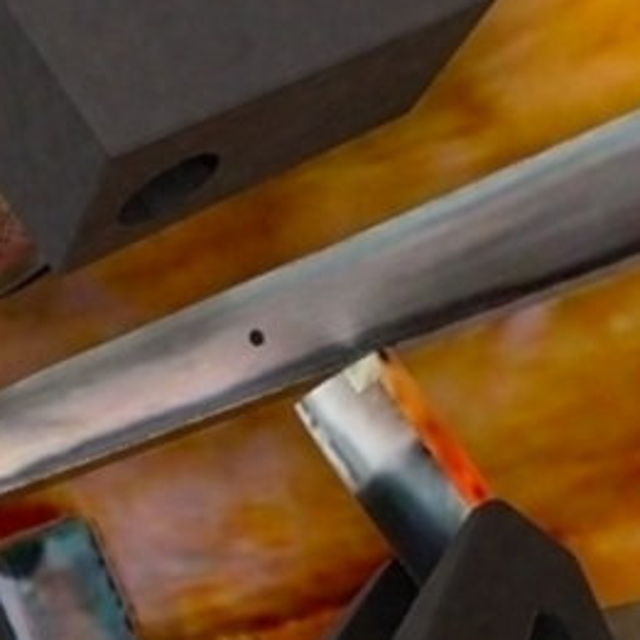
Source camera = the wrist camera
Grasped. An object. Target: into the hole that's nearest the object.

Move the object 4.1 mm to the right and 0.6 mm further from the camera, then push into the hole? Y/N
No. That move goes the wrong way. Shift the object 4.1 mm to the left and 0.6 mm further from the camera. Then push it straight in.
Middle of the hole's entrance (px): (169, 189)
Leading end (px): (340, 375)
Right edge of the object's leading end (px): (387, 343)
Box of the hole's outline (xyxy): [116, 153, 219, 225]
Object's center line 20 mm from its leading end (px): (437, 516)
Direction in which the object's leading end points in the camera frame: [-0.57, -0.82, 0.08]
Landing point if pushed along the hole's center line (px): (197, 169)
